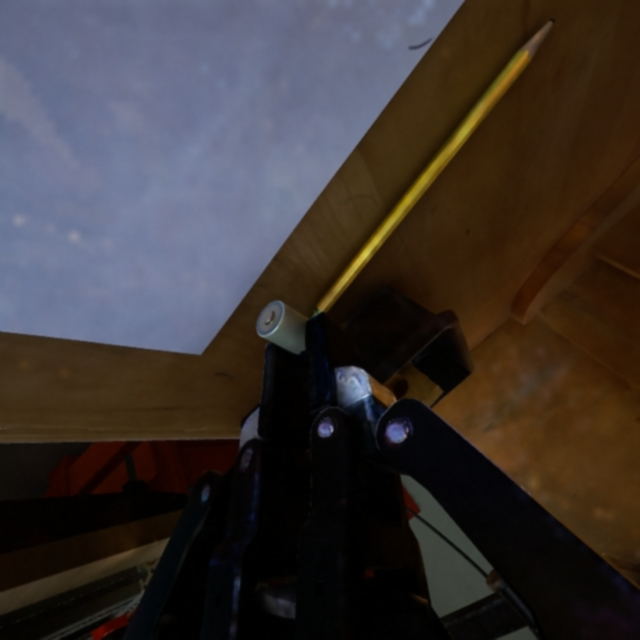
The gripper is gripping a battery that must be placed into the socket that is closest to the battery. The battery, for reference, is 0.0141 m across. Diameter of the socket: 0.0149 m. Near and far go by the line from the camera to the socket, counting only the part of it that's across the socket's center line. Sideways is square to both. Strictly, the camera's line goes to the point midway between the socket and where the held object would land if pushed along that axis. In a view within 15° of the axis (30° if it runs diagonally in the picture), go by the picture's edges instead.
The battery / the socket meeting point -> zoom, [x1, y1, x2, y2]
[230, 270, 450, 490]
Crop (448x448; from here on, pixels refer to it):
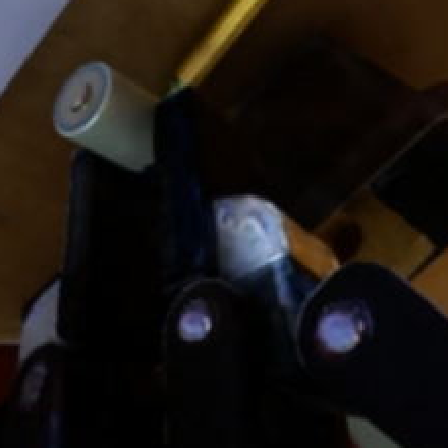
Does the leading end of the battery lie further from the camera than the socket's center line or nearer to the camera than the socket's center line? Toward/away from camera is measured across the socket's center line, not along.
Further
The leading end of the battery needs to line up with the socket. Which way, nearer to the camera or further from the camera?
Nearer
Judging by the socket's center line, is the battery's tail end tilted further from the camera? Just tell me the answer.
Yes
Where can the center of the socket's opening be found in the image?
(337, 235)
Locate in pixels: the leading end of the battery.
(243, 192)
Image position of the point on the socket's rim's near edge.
(359, 248)
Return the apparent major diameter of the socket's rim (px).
51
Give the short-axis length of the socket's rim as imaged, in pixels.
50
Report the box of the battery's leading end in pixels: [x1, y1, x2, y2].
[217, 162, 269, 222]
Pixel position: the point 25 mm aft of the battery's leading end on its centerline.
(171, 150)
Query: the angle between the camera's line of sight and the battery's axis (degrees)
40
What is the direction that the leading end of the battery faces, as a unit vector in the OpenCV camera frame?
[0.63, 0.43, 0.65]
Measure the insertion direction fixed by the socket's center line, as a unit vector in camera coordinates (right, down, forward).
[0.46, 0.33, 0.82]
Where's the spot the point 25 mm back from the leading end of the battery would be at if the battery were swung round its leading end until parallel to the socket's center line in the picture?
(192, 164)
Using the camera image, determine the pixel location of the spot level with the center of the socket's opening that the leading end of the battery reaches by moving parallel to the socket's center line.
(315, 231)
